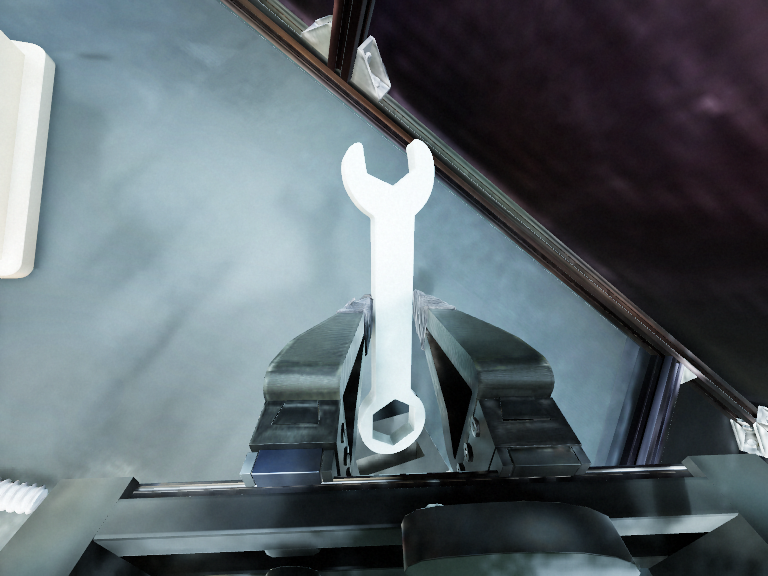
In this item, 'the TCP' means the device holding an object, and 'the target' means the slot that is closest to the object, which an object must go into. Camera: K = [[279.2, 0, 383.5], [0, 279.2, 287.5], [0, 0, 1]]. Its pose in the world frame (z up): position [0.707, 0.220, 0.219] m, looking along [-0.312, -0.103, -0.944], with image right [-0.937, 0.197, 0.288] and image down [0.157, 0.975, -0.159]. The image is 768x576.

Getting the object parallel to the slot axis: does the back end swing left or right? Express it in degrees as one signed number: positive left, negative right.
0
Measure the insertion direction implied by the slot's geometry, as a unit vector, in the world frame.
[0.04, 0.88, -0.48]
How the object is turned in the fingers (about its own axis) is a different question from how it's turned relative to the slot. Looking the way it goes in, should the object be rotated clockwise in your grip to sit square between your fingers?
Yes
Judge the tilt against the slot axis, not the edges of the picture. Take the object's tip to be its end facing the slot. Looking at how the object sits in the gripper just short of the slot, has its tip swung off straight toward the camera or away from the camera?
Its tip has swung 11° toward the camera.
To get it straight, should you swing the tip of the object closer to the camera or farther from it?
farther
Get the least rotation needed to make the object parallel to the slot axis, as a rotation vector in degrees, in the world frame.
[-10, 2, 3]
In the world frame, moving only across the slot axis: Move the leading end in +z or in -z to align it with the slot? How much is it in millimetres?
-z, 0.2 mm
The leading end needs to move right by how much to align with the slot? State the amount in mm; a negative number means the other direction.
-0.2
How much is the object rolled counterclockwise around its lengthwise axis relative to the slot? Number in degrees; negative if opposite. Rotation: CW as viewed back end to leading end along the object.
-2
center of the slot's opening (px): (390, 458)
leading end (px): (391, 447)
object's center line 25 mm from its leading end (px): (391, 407)
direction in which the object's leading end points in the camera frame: [0.00, 0.99, 0.17]
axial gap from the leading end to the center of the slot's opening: 8.4 mm
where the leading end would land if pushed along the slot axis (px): (391, 458)
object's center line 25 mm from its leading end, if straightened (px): (391, 413)
